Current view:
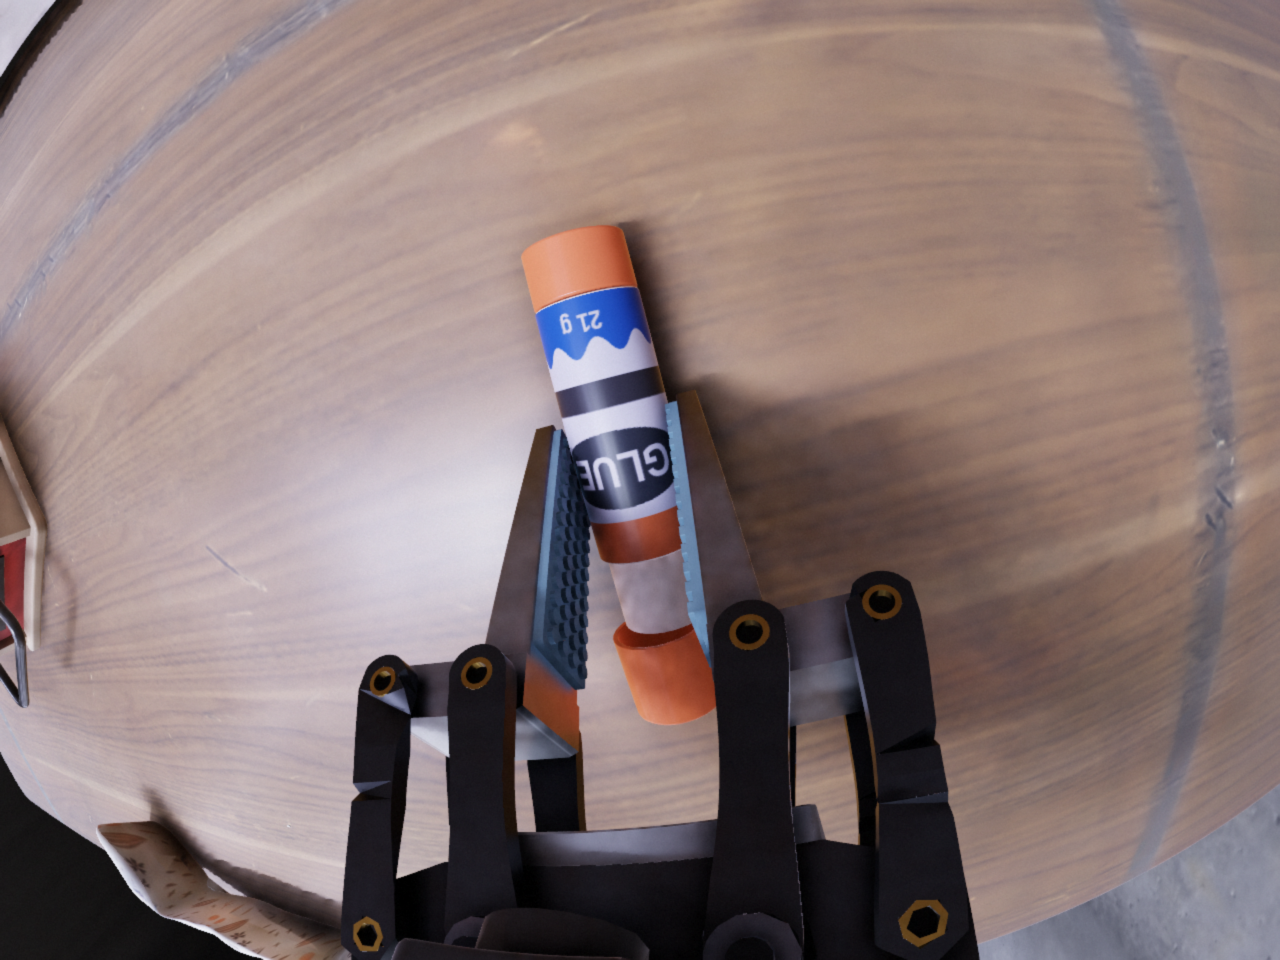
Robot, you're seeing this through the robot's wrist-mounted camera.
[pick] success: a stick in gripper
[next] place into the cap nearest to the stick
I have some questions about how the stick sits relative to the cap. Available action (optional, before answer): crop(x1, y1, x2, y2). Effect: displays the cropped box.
crop(410, 320, 910, 820)
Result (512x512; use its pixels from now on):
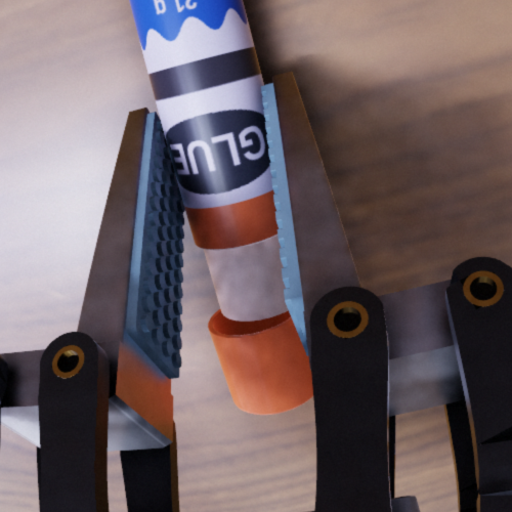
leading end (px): [263, 300]
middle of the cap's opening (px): [255, 312]
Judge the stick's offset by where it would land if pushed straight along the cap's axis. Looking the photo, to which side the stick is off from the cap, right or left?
Right
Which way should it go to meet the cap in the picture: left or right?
Left
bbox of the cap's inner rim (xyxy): [212, 292, 298, 334]
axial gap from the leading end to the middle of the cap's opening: 0.2 cm
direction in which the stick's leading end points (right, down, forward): [0.25, 0.95, 0.17]
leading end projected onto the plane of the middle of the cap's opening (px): [265, 307]
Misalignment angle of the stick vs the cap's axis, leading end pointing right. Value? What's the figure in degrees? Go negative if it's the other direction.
-1
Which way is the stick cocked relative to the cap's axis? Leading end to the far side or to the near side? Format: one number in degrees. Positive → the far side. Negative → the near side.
1
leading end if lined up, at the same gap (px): [253, 304]
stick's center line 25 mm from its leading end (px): [240, 211]
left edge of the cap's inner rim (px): [212, 324]
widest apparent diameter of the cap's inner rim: 90 px
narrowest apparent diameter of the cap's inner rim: 36 px
